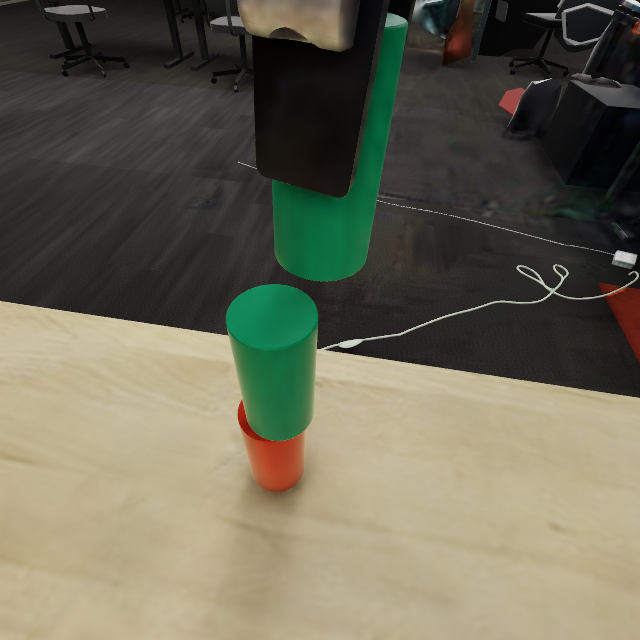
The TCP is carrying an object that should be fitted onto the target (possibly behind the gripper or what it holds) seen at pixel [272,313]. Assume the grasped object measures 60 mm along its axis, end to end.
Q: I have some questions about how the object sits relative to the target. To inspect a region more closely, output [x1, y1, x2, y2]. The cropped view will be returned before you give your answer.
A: [190, 110, 490, 410]
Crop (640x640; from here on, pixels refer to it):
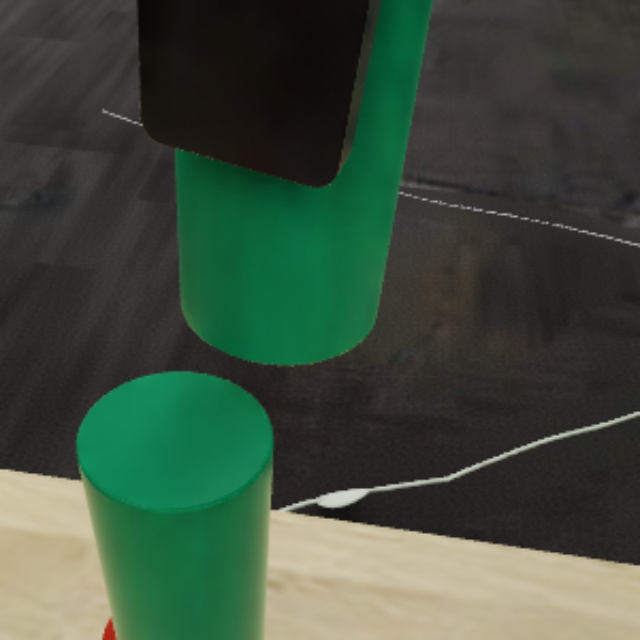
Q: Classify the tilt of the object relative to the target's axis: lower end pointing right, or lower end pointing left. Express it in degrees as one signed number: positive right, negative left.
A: -1
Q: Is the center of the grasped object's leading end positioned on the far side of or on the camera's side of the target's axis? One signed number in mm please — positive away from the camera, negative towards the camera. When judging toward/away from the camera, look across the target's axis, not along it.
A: 14
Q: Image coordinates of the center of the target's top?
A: (175, 434)
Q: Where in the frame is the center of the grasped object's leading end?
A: (279, 303)
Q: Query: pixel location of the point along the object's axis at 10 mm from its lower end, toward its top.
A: (283, 245)
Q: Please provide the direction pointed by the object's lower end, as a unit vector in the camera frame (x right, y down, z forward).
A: [-0.06, 0.69, 0.72]
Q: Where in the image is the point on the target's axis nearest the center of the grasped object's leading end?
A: (169, 365)
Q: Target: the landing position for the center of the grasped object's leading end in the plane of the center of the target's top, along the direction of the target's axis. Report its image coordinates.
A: (276, 371)
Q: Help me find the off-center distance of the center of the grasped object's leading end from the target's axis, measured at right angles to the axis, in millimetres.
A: 21
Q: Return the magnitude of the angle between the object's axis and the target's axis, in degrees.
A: 2
